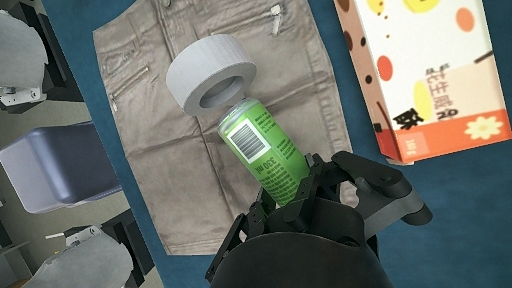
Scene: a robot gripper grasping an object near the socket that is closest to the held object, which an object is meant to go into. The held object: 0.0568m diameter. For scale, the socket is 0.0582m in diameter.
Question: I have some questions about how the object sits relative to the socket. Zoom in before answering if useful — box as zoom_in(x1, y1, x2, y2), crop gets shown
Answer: zoom_in(130, 40, 350, 260)
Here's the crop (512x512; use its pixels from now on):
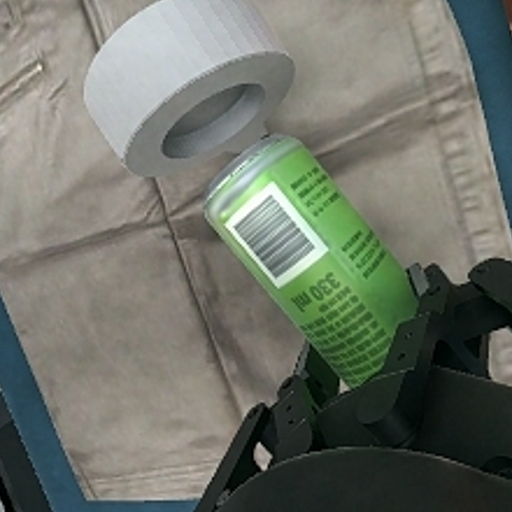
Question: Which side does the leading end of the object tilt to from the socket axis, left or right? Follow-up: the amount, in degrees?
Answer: left, 7°
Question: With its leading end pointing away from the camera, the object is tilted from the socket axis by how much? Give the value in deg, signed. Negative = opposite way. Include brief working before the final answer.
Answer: If it were straight, the object would be seen about 77° from end-on
It's seen about 79° from end-on
Its back end leans 79 - 77 = 2° away from the camera, so its leading end points toward the camera
Answer: -2
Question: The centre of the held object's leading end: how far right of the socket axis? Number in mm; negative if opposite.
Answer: -0.4
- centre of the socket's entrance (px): (215, 124)
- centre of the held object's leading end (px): (242, 166)
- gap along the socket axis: 26.3 mm
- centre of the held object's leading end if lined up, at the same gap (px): (244, 169)
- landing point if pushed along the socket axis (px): (211, 119)
